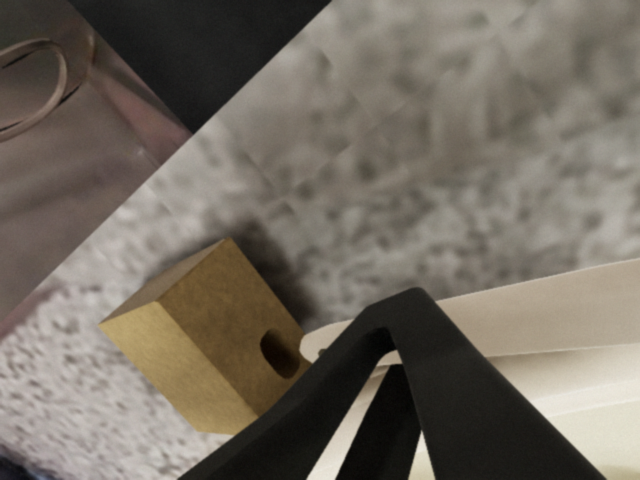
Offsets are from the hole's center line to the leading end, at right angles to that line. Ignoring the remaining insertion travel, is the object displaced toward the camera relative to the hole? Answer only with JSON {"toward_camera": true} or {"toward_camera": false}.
{"toward_camera": false}

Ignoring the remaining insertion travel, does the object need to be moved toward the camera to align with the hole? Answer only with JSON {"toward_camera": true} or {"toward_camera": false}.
{"toward_camera": true}

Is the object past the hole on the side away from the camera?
Yes
